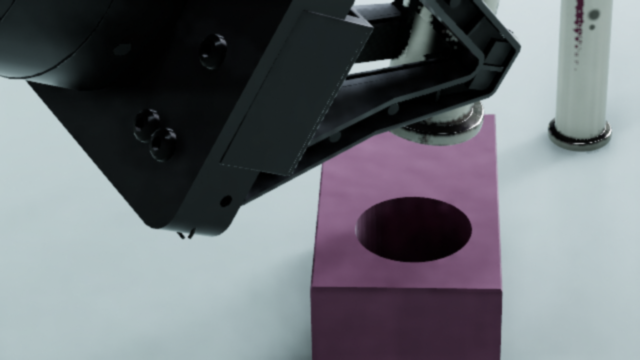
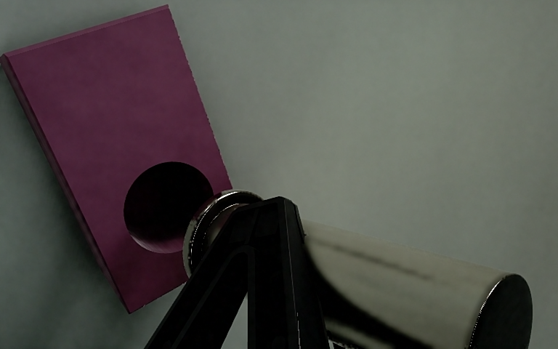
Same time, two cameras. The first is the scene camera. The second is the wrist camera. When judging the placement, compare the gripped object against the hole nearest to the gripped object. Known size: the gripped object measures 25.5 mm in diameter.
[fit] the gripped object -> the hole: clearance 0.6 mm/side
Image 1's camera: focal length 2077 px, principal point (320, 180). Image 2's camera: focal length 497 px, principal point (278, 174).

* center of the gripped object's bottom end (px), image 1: (424, 113)
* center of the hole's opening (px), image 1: (413, 228)
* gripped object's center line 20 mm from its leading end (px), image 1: (443, 36)
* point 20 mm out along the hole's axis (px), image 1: (413, 154)
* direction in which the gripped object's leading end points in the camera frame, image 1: [-0.16, 0.80, 0.57]
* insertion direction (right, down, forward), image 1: [0.02, 0.84, 0.54]
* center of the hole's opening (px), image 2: (171, 208)
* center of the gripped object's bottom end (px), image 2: (229, 242)
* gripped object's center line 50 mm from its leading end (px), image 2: (413, 310)
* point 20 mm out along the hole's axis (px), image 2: (197, 225)
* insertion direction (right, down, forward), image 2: [-0.51, -0.16, 0.85]
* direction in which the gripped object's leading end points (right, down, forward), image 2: [-0.66, -0.12, 0.74]
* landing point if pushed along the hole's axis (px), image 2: (181, 211)
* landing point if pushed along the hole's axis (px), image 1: (424, 235)
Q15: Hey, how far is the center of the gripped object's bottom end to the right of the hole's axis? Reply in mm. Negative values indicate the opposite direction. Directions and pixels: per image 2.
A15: +3.1
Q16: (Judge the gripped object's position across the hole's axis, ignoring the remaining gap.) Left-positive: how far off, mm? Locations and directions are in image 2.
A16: -3.1 mm
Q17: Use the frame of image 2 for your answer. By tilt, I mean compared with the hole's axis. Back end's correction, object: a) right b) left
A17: b
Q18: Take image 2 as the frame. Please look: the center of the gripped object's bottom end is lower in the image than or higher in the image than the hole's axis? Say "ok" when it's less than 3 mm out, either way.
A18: ok
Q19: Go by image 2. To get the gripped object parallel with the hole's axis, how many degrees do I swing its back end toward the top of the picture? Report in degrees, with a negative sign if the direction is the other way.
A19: -1
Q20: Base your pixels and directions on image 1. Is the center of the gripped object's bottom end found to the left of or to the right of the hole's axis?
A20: right
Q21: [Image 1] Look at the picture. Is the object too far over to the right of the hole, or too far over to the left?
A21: right
